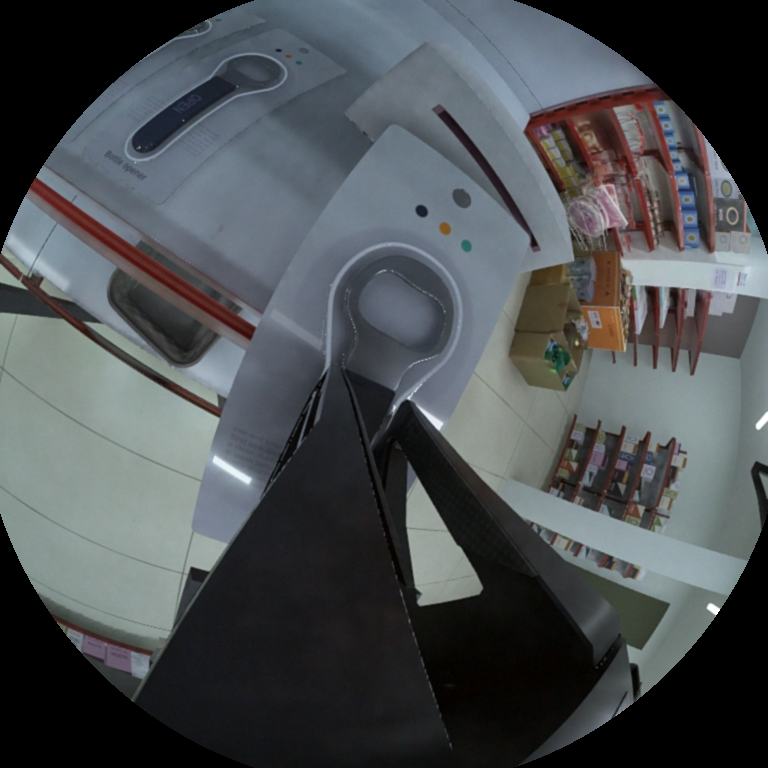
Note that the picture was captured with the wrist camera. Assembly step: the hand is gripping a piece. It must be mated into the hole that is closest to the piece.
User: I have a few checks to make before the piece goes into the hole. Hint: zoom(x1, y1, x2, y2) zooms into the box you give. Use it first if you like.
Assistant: zoom(150, 40, 590, 480)
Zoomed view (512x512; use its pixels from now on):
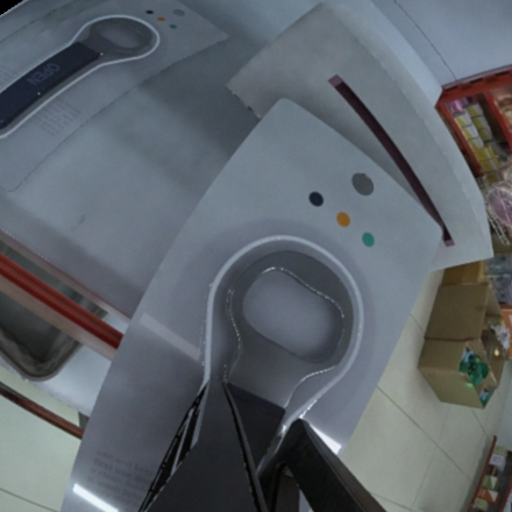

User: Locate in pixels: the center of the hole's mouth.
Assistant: (403, 166)

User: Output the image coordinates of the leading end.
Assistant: (374, 162)

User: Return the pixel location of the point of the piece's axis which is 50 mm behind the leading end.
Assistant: (309, 283)

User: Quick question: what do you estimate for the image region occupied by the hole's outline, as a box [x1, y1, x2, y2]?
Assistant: [334, 81, 452, 241]

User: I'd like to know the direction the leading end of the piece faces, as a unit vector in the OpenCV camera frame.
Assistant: [0.45, -0.89, -0.05]

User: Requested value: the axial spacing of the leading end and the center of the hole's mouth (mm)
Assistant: 13.6 mm

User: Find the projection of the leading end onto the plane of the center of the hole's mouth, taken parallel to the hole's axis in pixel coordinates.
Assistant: (378, 148)

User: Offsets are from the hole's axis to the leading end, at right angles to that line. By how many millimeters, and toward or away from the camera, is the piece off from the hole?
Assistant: 4.5 mm toward the camera.

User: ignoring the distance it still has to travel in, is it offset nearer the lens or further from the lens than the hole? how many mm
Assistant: nearer the lens, 4.5 mm

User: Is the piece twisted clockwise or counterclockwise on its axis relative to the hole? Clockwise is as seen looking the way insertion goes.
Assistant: Counterclockwise

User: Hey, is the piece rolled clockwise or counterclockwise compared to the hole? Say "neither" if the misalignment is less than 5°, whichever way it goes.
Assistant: Counterclockwise

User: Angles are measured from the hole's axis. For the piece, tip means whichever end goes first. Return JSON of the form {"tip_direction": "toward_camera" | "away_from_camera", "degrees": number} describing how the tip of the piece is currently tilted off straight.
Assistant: {"tip_direction": "toward_camera", "degrees": 20.2}

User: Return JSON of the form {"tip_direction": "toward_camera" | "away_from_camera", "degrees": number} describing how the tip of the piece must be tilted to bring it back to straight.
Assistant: {"tip_direction": "away_from_camera", "degrees": 20.2}

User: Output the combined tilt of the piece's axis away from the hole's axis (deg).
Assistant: 22.2°
